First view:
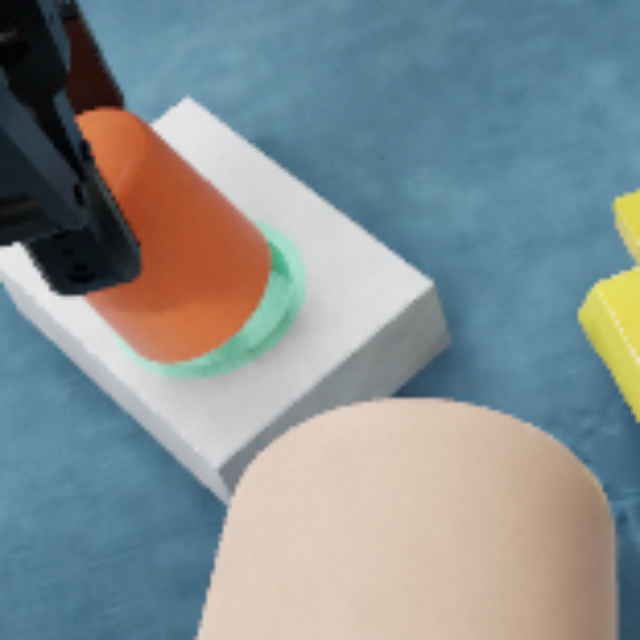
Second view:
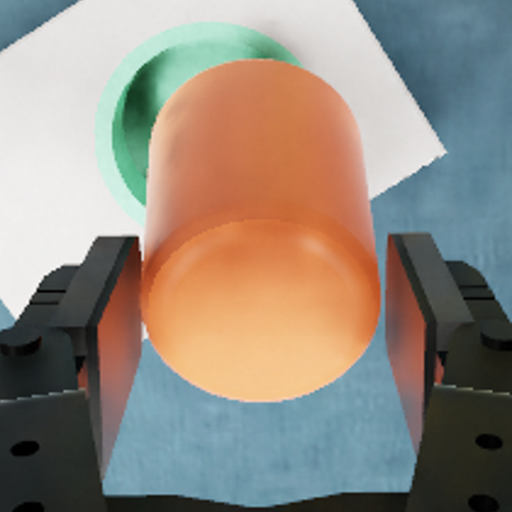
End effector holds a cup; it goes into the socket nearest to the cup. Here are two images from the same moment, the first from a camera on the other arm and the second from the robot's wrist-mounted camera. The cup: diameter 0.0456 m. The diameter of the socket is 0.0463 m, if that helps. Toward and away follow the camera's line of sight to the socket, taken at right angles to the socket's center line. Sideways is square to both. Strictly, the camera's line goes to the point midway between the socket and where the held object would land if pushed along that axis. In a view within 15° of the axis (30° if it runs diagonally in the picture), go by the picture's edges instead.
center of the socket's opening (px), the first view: (208,295)
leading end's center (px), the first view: (194,287)
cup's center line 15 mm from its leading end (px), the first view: (163,257)
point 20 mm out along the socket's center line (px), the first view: (186,250)
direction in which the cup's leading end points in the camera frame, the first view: [0.41, 0.48, 0.77]
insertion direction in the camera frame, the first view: [0.17, 0.56, 0.81]
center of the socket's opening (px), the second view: (211,137)
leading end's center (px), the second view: (256,154)
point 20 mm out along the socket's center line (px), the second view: (206,159)
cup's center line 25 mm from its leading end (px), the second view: (255,219)
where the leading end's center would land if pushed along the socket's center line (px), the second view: (257,136)
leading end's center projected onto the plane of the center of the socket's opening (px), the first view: (213,325)
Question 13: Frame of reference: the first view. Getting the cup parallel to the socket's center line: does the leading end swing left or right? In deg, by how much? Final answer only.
left, 14°
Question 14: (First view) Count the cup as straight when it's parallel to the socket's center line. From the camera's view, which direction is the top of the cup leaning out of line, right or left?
Left
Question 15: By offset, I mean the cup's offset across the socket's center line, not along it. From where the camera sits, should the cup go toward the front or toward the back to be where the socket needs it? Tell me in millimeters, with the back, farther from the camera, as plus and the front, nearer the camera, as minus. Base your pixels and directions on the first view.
+10.4 mm
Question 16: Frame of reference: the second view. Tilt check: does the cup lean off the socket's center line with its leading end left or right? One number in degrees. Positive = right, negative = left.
0
